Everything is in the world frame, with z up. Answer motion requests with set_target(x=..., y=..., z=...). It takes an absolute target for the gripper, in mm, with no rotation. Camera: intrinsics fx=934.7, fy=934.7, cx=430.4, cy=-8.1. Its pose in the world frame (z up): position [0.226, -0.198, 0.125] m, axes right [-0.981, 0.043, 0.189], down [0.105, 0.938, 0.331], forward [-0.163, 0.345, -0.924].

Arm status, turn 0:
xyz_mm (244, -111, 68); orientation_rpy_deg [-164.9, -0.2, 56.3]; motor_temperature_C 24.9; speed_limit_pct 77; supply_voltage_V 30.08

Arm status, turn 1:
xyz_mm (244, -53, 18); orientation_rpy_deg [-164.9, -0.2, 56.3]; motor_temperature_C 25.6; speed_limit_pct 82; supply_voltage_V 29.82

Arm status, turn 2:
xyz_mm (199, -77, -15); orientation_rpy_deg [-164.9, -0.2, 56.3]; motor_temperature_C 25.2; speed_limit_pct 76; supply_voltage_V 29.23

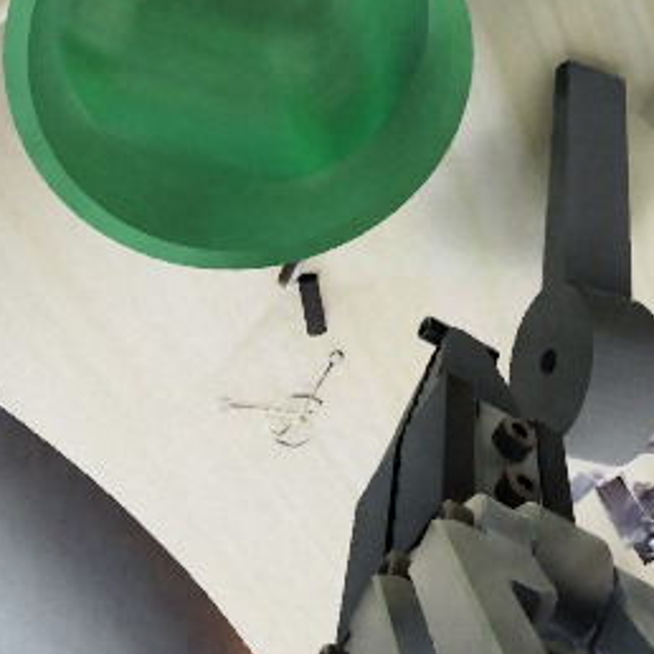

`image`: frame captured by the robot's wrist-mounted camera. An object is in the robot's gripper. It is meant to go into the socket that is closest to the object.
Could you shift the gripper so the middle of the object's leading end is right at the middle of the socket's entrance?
set_target(x=186, y=-67, z=-23)

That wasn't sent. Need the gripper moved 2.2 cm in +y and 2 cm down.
set_target(x=199, y=-55, z=-35)

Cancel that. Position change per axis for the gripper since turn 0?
(-45, 34, -83)
